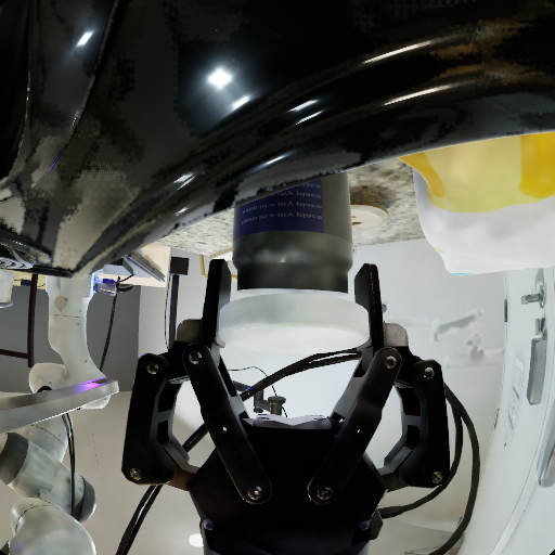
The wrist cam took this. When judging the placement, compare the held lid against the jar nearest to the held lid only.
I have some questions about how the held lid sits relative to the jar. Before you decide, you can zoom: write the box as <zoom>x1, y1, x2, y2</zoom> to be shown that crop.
<zoom>160, 190, 440, 470</zoom>
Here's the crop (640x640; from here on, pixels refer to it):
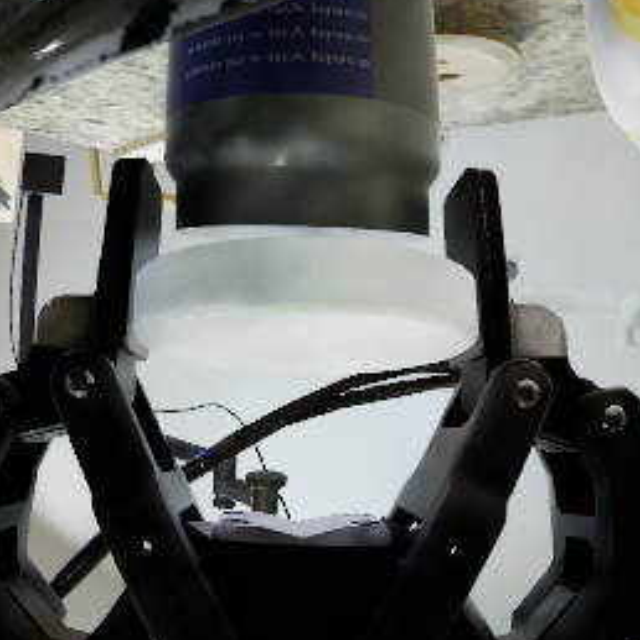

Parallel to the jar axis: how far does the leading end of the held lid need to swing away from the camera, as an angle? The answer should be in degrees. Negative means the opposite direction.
-16

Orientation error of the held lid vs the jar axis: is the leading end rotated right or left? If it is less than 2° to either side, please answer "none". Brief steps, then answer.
Leading end at (305, 295)
10 mm back along its center line: (304, 345)
If it were straight, that would be at (303, 345)
The difference has a component of 0.4 px right
At about 5.22 px/mm, that's 0.4 / 5.22 = 0.1 mm
Its rear end leans asin(0.1 / 10) = 1° that way, so its leading end points left
Answer: none

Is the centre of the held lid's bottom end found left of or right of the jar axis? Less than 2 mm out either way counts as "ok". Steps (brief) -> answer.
Leading end at (305, 295), jar at (302, 239)
Gap along the axis ≈ 12.4 mm
Pushed straight on, it lands at (307, 231)
Its miss has a component of 4.3 px right
Scale that way ≈ 4.73 px/mm
Offset = 4.3 / 4.73 = 0.9 mm
Answer: ok

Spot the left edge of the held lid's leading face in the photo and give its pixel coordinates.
(139, 289)

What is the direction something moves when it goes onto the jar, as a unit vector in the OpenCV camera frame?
[0.03, -0.99, 0.14]

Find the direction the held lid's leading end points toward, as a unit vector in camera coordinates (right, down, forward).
[0.04, -0.91, 0.41]

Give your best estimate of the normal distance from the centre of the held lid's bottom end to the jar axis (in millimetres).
19.6 mm
